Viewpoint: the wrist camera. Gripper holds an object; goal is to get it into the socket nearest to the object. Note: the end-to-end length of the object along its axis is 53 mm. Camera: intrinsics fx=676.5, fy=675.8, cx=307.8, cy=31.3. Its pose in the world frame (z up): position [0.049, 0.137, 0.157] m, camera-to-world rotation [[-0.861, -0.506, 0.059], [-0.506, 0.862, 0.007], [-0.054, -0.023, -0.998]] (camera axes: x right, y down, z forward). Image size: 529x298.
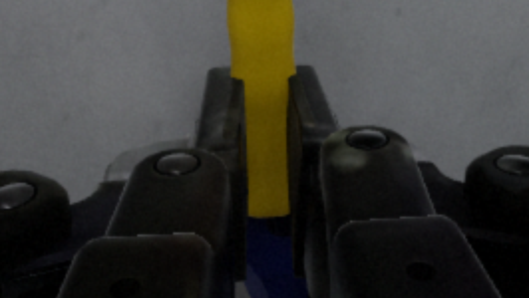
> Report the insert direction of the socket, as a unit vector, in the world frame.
[-0.62, 0.59, -0.52]
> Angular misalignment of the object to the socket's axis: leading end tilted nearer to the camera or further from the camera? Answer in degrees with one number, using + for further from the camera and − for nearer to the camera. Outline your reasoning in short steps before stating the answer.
If it were straight, the object would be seen about 48° from end-on
It's seen about 58° from end-on
Its rear end leans 58 - 48 = 10° further from the camera, so its leading end points nearer to the camera
Answer: -10
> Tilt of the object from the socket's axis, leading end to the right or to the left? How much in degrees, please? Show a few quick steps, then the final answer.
Leading end at x=269, y=206
30 mm back along its center line: x=262, y=59
If it were straight, that would be at x=218, y=82
The difference has a component of 49.8 px to the right
At about 5.78 px/mm, that's 49.8 / 5.78 = 8.6 mm
Its rear end leans asin(8.6 / 30) = 17° that way, so its leading end points to the left
Answer: 17° left
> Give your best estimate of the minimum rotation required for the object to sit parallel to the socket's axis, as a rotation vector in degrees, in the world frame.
[-14, -3, 13]
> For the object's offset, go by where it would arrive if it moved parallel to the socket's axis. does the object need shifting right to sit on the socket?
yes
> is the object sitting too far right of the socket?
no
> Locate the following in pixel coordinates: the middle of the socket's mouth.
x=303, y=202
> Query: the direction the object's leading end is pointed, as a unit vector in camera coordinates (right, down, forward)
[0.03, 0.95, 0.30]
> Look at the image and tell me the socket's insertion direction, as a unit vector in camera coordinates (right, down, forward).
[0.26, 0.83, 0.49]
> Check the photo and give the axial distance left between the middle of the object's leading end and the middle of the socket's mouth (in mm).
1.5
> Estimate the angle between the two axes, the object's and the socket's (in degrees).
19
